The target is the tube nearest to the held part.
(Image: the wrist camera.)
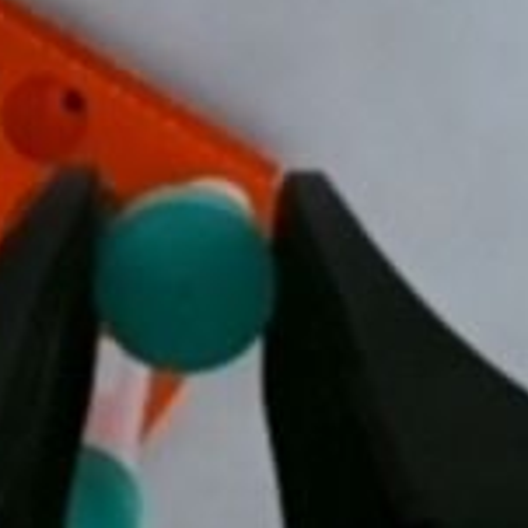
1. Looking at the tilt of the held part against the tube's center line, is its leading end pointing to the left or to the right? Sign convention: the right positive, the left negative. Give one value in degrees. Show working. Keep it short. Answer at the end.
Leading end at (185, 270)
10 mm back along its center line: (185, 289)
If it were straight, that would be at (184, 291)
The difference has a component of 1.0 px to the right
At about 9.02 px/mm, that's 1.0 / 9.02 = 0.1 mm
Its back end leans asin(0.1 / 10) = 1° that way, so its leading end points to the left
Final answer: -1

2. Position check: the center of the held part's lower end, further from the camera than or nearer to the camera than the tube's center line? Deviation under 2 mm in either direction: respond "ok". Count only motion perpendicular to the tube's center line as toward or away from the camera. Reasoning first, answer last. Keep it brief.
Leading end at (185, 270), tube at (214, 319)
Gap along the axis ≈ 0.3 mm
Pushed straight on, it lands at (185, 270)
Its miss has a component of 50.3 px nearer to the camera
Scale that way ≈ 7.84 px/mm
Offset = 50.3 / 7.84 = 6.4 mm
Final answer: nearer
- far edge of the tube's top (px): (215, 383)
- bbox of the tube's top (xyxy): [145, 253, 282, 383]
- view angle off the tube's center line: 17 deg
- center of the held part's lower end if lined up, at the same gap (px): (214, 320)
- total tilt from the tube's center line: 1 deg
